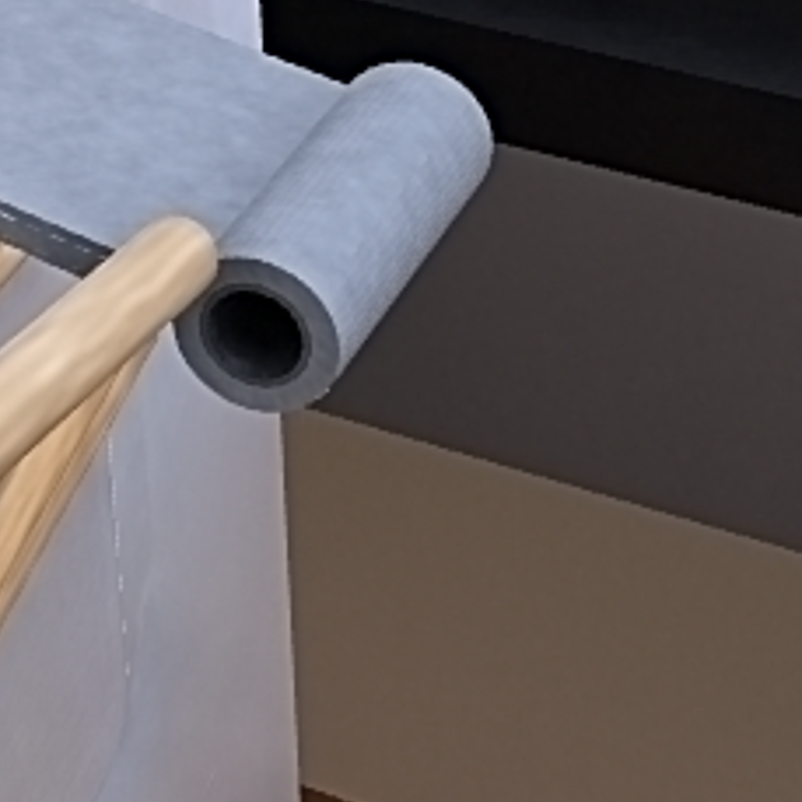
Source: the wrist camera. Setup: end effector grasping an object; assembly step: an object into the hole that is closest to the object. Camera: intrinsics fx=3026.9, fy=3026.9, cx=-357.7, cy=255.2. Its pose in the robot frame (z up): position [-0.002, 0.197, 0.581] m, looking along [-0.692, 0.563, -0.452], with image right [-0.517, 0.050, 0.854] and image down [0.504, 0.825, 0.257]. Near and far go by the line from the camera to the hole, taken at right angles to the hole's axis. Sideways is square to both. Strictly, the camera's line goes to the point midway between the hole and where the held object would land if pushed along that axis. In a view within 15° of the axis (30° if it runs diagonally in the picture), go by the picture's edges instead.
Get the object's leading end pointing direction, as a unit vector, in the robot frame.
[-0.97, 0.23, -0.02]
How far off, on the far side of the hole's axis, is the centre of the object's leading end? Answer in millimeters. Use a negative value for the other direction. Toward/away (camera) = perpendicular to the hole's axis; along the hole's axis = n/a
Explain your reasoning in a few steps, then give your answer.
Leading end at (182, 251), hole at (254, 335)
Gap along the axis ≈ 1.2 mm
Pushed straight in, it lands at (188, 245)
Its miss has a component of 29.1 px towards the camera
Scale that way ≈ 9.79 px/mm
Offset = 29.1 / 9.79 = 3.0 mm
Final answer: -3.0
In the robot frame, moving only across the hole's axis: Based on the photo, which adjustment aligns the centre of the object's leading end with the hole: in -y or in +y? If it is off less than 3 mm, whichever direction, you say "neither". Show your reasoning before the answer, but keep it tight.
Move right ≈ 8.9 mm, along [0.03, 0.47, 0.88]
Move away from the camera ≈ 3.0 mm, along [0.05, 0.88, -0.47]
y: 8.9 × 0.47 + 3.0 × 0.88 = 6.8 mm
Final answer: +y
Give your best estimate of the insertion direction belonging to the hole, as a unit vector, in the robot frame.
[-1.00, 0.06, 0.00]
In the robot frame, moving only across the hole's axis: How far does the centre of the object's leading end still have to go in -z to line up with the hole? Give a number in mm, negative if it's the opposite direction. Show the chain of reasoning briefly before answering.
Move right ≈ 8.9 mm, along [0.03, 0.47, 0.88]
Move away from the camera ≈ 3.0 mm, along [0.05, 0.88, -0.47]
z: 8.9 × 0.88 + 3.0 × -0.47 = 6.4 mm
Final answer: -6.4
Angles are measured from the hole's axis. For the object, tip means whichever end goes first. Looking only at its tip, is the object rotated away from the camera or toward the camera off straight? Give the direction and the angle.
Away from the camera, 9°
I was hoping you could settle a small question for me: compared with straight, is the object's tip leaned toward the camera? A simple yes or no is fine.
No
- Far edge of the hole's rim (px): (228, 366)
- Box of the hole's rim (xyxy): [206, 290, 303, 380]
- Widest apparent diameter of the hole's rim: 102 px
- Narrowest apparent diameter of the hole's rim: 81 px
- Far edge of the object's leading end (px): (158, 280)
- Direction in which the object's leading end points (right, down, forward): [0.49, -0.31, 0.81]
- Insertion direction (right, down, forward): [0.52, -0.45, 0.73]
